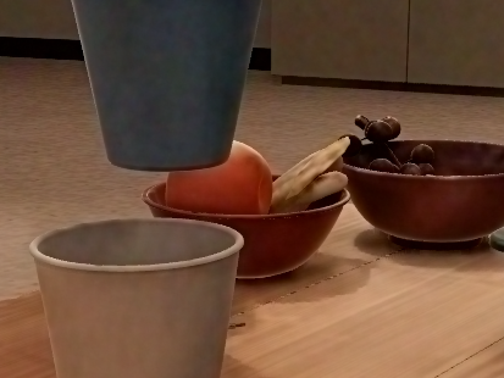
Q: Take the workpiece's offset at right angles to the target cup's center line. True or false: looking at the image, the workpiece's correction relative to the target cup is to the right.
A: False

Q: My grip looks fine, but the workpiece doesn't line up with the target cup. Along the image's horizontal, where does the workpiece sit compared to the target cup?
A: To the right of it.

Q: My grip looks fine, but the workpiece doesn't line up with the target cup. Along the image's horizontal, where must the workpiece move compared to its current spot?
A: To the left of it.
